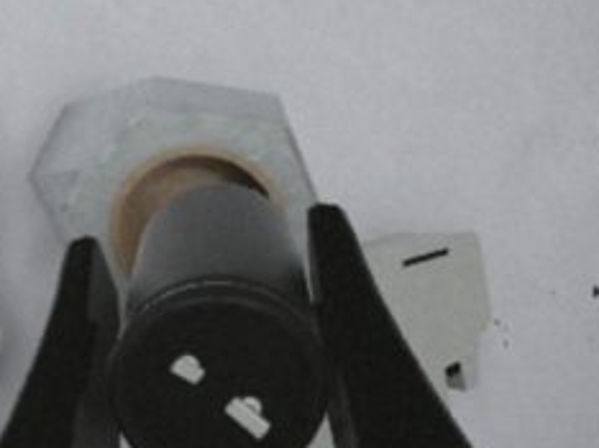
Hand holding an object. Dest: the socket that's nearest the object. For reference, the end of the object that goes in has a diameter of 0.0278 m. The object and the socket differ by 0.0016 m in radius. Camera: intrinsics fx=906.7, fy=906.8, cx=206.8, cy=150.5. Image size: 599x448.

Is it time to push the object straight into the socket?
Not yet. Shift the object 4.1 mm left and 3.2 mm to the far side. Then guide it straight in.
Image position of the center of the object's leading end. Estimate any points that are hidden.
[219, 255]
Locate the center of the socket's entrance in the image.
[198, 230]
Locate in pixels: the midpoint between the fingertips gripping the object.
[213, 242]
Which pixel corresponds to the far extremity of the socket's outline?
[195, 302]
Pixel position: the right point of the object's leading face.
[298, 259]
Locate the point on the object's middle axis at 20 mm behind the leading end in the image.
[218, 308]
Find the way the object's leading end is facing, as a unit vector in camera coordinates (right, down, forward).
[0.02, -0.29, 0.96]
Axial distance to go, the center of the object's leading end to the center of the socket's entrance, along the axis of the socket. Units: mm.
18.7 mm
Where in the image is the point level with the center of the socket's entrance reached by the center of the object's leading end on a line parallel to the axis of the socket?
[219, 216]
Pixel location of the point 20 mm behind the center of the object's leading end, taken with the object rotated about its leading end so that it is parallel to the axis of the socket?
[218, 309]
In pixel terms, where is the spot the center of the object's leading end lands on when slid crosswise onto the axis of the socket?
[195, 271]
